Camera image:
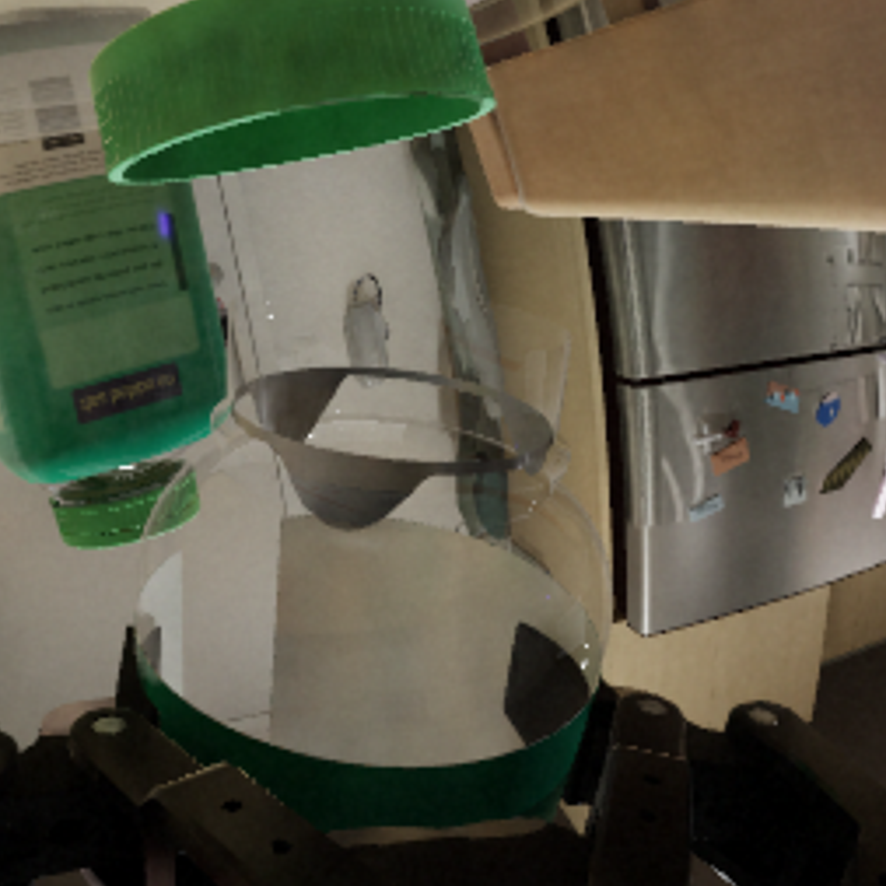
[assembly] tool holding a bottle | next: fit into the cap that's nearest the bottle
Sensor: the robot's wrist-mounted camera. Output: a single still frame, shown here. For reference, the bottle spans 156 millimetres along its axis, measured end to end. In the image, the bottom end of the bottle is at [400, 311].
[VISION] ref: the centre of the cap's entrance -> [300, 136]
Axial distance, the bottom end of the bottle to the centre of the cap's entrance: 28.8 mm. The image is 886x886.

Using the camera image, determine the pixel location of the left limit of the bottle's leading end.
[229, 301]

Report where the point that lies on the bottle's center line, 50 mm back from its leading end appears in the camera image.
[372, 608]

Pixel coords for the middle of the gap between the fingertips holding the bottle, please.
[337, 650]

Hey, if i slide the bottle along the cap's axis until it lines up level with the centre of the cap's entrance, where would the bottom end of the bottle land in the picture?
[364, 119]

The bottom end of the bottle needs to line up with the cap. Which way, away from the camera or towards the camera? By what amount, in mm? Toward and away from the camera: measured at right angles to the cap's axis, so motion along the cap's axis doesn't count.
Can't tell exactly from this view: probably between 2.0 mm away and 18.0 mm away. A closer look or another angle would help.

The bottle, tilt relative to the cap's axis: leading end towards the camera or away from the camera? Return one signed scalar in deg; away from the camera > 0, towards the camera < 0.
-5

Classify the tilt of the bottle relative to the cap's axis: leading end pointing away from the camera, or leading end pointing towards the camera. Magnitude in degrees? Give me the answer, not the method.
towards, 5°

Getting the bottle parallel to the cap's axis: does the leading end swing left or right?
left

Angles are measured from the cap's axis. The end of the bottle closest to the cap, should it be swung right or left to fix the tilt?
It should be swung left.
